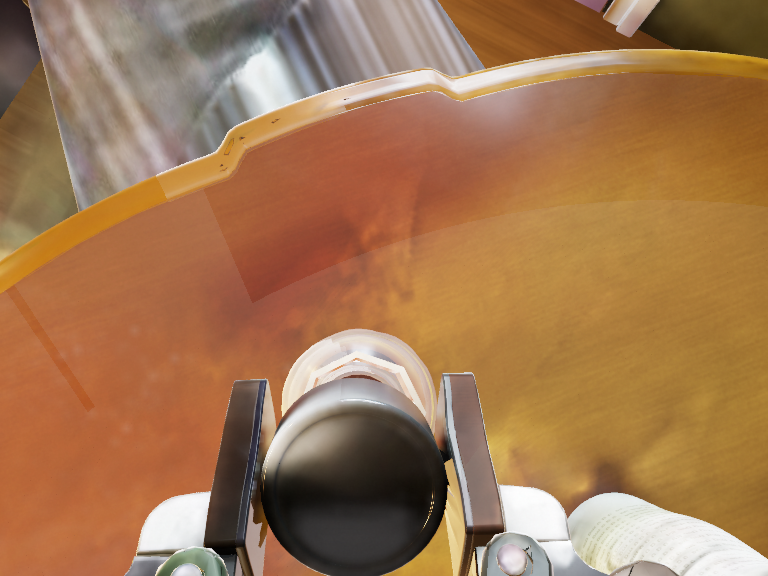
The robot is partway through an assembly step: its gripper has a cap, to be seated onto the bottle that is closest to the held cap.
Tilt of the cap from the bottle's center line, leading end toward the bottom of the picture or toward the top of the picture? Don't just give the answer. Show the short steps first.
Leading end at (353, 457)
10 mm back along its center line: (354, 475)
If it were straight, that would be at (353, 462)
The difference has a component of 13.6 px toward the bottom of the picture
At about 5.22 px/mm, that's 13.6 / 5.22 = 2.6 mm
Its rear end leans asin(2.6 / 10) = 15° that way, so its leading end points toward the top of the picture
Answer: up
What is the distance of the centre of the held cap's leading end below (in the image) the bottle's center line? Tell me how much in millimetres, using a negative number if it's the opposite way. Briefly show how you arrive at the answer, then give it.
Leading end at (353, 457), bottle at (359, 417)
Gap along the axis ≈ 7.6 mm
Pushed straight on, it lands at (353, 453)
Its miss has a component of 36.4 px toward the bottom of the picture
Scale that way ≈ 4.53 px/mm
Offset = 36.4 / 4.53 = 8.0 mm
Answer: 8.0
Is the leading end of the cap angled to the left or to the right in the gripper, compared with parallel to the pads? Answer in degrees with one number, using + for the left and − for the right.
1
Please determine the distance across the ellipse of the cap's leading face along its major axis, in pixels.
164
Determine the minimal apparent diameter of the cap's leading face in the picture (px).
157
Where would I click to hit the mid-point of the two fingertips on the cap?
(354, 401)
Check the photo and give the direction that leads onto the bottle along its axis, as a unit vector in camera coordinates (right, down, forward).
[-0.05, 0.15, 0.99]
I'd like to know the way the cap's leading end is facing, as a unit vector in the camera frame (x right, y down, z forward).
[-0.06, -0.11, 0.99]
